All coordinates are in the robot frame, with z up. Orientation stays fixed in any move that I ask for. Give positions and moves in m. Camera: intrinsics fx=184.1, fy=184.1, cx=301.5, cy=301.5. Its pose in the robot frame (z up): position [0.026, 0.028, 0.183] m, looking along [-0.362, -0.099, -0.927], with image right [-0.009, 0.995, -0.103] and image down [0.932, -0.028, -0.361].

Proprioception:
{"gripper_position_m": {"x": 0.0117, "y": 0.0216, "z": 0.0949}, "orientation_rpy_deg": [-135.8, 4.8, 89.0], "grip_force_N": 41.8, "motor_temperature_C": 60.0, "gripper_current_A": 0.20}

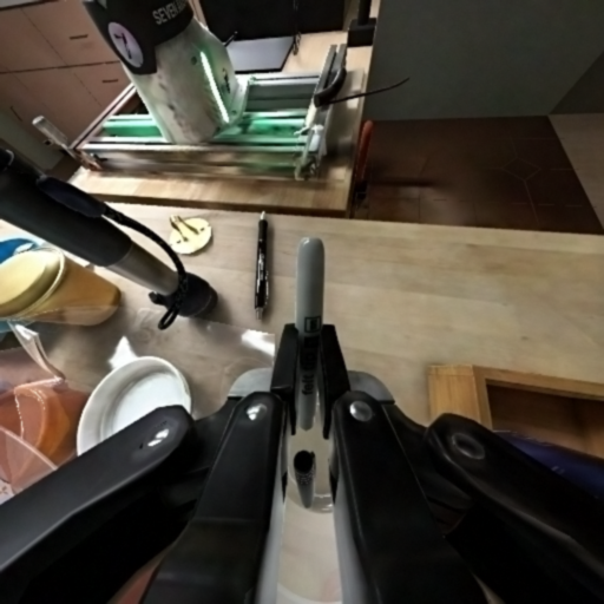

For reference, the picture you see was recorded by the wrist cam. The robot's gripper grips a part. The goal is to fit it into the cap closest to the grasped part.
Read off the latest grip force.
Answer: 41.8 N
